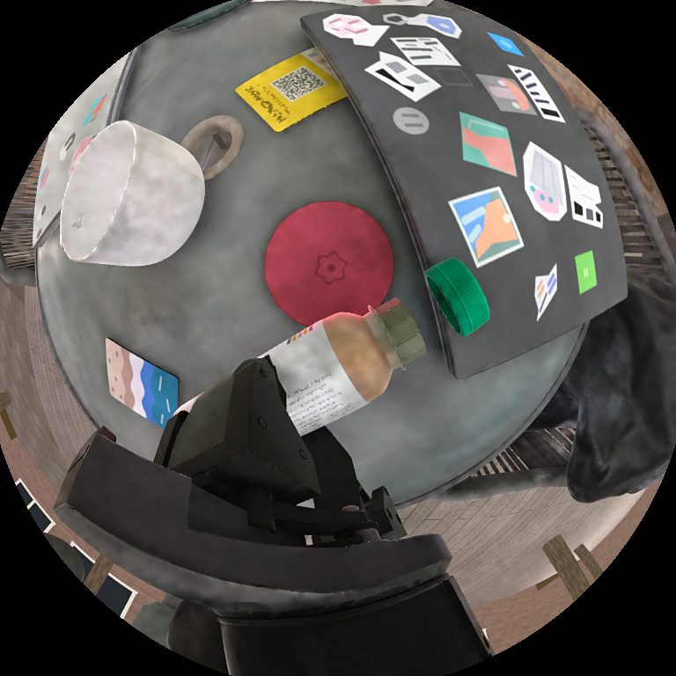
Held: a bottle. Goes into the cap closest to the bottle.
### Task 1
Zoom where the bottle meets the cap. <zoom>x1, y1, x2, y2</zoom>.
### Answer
<zoom>240, 180, 480, 420</zoom>
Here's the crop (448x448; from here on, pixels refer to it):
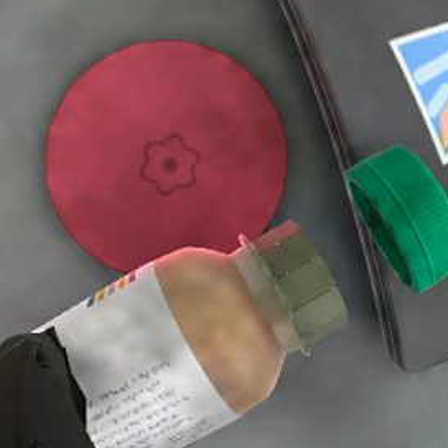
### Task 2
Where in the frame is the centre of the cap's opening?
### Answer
(380, 233)
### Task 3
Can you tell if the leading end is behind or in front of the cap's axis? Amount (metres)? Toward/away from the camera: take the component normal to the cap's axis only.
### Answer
Can't tell exactly from this view: somewhere between 0.0010 m in front and 0.0130 m behind. A closer look or another angle would help.
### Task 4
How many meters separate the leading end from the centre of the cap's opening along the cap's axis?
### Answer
0.0215 m
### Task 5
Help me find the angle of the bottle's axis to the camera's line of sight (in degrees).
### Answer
81
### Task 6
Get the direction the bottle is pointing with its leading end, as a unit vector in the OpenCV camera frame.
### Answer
[0.86, -0.49, -0.12]
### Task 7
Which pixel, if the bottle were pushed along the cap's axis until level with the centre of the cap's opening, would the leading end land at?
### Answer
(379, 234)
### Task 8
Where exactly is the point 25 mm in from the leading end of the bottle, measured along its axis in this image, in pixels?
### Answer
(243, 313)
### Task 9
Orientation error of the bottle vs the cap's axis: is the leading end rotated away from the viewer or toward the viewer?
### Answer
Away
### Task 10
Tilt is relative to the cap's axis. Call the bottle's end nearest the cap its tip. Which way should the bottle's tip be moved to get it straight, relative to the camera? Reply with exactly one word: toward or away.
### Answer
toward
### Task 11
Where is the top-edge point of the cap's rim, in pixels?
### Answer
(349, 182)
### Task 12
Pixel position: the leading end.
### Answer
(317, 271)
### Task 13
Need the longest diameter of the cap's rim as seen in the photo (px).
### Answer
120
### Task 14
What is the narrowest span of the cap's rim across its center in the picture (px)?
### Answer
17
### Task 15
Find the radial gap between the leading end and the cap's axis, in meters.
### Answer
0.0037
